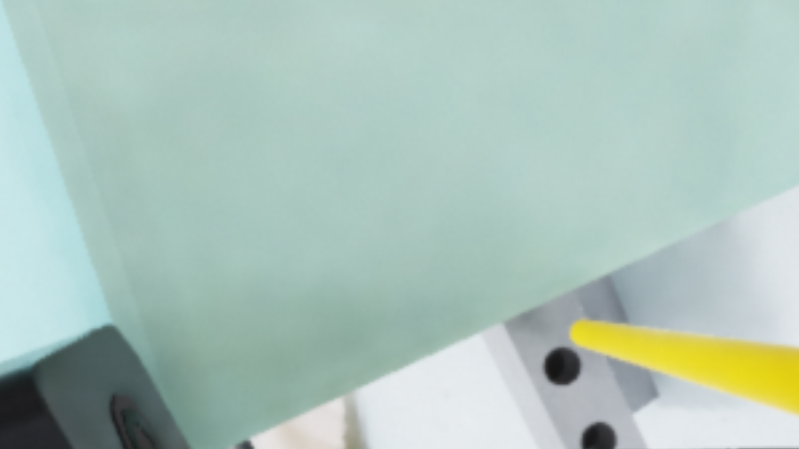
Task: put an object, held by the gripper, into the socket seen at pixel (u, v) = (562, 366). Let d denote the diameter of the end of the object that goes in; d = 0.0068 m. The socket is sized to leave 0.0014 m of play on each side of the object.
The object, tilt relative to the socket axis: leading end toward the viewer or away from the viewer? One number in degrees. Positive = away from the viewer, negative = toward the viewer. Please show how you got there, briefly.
If it were straight, the object would be seen about 17° from end-on
It's seen about 22° from end-on
Its tail end leans 22 - 17 = 5° away from the viewer, so its leading end points toward the viewer
So: -5

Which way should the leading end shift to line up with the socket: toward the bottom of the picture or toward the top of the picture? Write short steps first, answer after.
Leading end at [583, 332], socket at [562, 366]
Gap along the axis ≈ 16.3 mm
Pushed straight in, it lands at [563, 332]
Its miss has a component of 34.1 px toward the top of the picture
Scale that way ≈ 4.03 px/mm
Offset = 34.1 / 4.03 = 8.5 mm
So: down

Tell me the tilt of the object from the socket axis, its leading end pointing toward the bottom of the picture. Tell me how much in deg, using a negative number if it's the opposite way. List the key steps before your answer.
Leading end at [583, 332]
50 mm back along its center line: [685, 355]
If it were straight, that would be at [667, 336]
The difference has a component of 17.1 px toward the bottom of the picture
At about 5.57 px/mm, that's 17.1 / 5.57 = 3.1 mm
Its tail end leans asin(3.1 / 50) = 4° that way, so its leading end points toward the top of the picture
So: -4

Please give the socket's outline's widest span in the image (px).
39

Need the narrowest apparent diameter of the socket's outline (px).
37

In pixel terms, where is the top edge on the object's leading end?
[584, 319]

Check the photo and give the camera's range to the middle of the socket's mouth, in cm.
21.4 cm
